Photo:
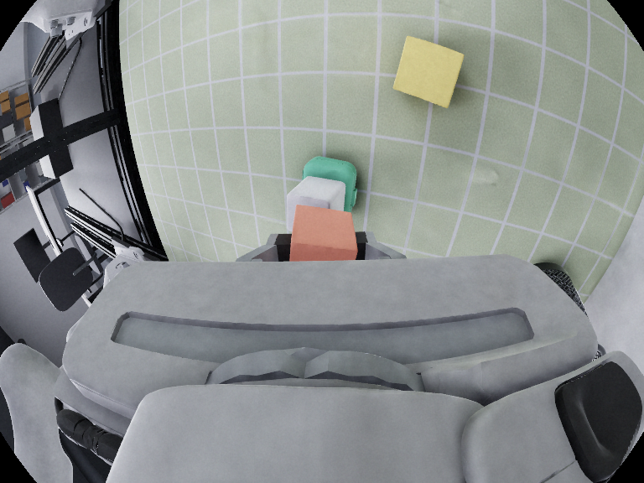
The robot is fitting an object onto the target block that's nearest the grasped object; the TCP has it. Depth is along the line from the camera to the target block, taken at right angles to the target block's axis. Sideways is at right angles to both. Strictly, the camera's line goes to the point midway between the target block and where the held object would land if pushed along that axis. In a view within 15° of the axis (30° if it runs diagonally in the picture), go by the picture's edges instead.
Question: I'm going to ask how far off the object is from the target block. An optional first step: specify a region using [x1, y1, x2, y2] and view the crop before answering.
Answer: [250, 120, 420, 290]
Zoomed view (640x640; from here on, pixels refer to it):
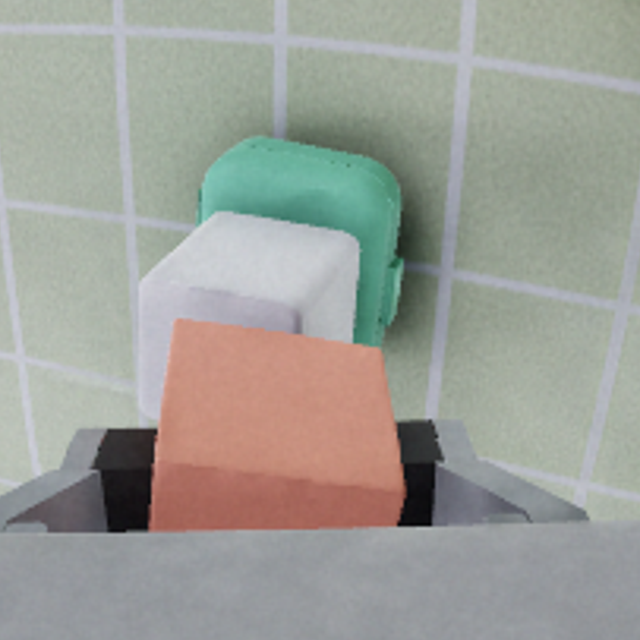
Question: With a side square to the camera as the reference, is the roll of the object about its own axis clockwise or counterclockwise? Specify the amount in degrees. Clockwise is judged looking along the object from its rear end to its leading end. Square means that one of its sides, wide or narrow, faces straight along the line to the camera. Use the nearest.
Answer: Clockwise, 6.2 degrees
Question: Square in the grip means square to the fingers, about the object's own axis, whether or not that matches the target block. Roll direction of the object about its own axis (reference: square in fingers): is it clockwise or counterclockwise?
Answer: Clockwise
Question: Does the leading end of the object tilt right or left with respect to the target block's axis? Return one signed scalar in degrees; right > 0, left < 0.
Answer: -20.7
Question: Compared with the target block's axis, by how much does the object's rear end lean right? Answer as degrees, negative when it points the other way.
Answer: 20.7
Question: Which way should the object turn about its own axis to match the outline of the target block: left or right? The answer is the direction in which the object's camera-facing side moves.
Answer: Left
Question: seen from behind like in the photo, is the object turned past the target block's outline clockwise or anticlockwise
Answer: clockwise
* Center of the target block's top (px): x=213, y=366
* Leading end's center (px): x=264, y=414
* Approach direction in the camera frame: [0.37, -0.53, 0.76]
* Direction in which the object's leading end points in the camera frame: [0.02, -0.66, 0.75]
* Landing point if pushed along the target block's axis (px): x=287, y=384
